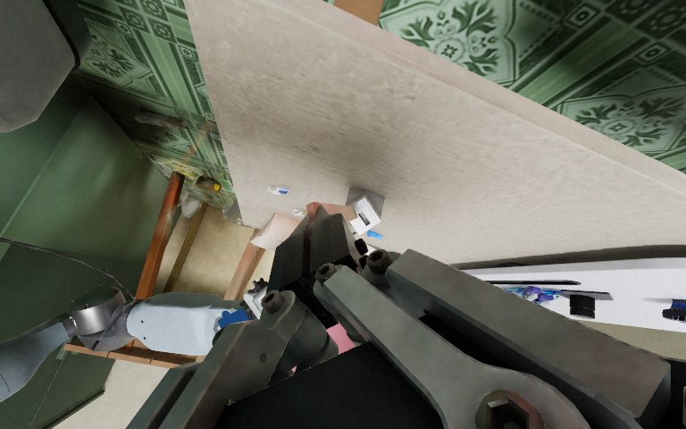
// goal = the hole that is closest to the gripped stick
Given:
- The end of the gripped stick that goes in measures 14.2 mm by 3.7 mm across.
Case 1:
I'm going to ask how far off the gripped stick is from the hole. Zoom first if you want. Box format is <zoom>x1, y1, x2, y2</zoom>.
<zoom>300, 170, 400, 270</zoom>
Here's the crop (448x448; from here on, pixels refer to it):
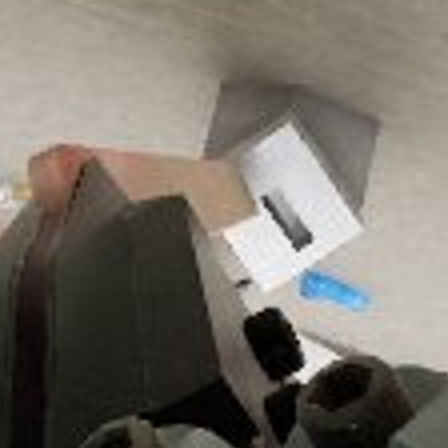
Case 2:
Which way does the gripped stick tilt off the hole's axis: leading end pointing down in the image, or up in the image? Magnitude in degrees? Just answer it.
down, 9.7°
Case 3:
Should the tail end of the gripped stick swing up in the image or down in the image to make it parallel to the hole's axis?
down
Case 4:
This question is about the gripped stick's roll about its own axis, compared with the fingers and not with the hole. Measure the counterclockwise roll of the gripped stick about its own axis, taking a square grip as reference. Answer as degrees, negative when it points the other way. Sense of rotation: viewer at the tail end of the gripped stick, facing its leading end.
-1.8
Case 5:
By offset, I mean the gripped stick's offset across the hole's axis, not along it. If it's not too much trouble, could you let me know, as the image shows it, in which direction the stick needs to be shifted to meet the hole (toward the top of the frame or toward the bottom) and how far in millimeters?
Toward the bottom of the frame, 7.2 mm
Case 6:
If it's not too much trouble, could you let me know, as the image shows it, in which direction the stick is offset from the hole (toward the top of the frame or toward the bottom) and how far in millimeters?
Toward the top of the frame, 7.2 mm
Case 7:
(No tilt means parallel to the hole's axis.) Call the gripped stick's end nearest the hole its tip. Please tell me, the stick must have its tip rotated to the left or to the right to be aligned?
To the left.
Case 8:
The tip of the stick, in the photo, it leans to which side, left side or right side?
right
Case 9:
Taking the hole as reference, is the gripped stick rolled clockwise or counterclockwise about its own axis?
clockwise
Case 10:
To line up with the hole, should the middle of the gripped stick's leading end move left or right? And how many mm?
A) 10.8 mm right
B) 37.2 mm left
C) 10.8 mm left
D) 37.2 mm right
A
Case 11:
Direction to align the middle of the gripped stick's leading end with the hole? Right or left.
right
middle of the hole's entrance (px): (287, 219)
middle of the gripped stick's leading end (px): (242, 191)
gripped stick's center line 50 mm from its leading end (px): (219, 194)
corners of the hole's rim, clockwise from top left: (258, 198), (278, 185), (316, 240), (296, 253)
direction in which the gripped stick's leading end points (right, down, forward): [0.13, -0.02, 0.99]
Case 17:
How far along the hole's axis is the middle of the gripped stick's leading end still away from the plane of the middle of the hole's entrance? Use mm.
Can't tell exactly when looking along the axis: about 0 to 21 mm. A look from the side would help.
